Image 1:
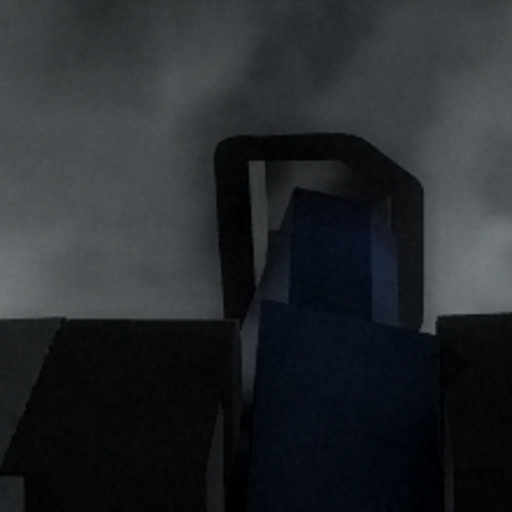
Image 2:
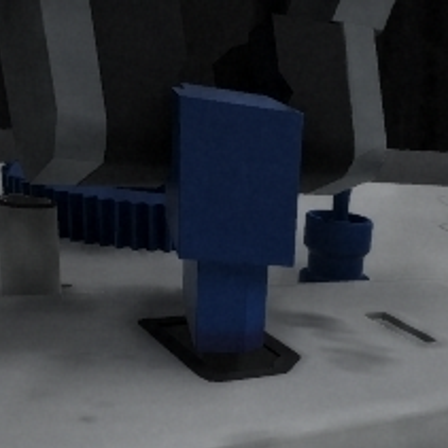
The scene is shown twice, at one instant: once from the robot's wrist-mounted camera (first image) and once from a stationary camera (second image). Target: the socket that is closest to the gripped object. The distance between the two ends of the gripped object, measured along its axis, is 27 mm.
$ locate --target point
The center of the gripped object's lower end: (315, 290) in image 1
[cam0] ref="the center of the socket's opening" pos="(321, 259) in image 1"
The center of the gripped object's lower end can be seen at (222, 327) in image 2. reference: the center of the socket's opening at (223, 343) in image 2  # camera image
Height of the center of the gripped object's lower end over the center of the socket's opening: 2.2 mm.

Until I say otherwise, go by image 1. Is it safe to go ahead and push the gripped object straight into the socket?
Yes. It's lined up and straight, so guide it straight in.
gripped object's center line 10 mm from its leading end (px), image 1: (310, 421)
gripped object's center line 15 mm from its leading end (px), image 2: (226, 205)
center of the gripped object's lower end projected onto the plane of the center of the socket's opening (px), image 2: (221, 344)
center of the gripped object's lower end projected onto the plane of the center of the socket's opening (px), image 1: (316, 264)
